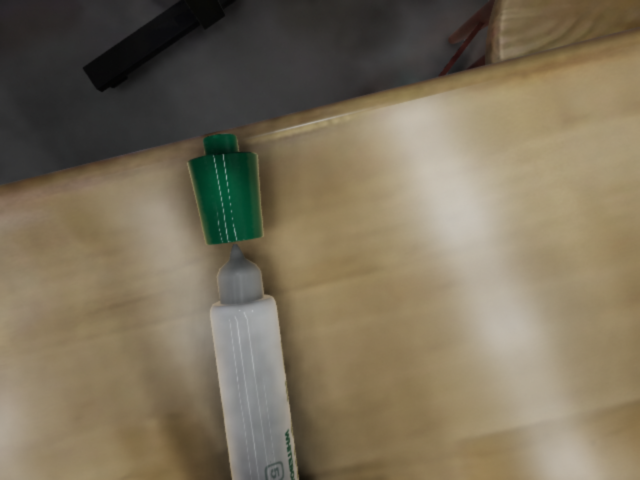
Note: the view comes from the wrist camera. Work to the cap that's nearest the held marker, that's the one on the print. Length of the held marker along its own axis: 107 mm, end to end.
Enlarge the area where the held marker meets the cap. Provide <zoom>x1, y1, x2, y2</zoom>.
<zoom>120, 220, 320, 420</zoom>
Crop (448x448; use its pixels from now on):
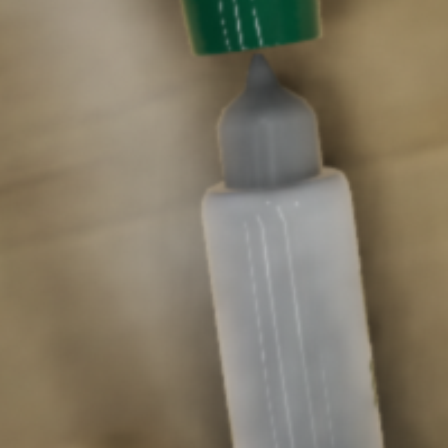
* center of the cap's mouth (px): [258, 46]
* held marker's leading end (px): [257, 54]
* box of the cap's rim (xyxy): [198, 38, 315, 55]
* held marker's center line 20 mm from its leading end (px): [279, 220]
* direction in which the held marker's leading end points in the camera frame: [-0.12, -0.99, -0.04]
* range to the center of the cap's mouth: 12.9 cm
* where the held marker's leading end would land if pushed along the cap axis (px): [256, 46]
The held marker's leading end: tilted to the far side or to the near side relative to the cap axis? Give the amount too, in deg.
1° to the far side
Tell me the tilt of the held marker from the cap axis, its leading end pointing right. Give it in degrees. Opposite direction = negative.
1
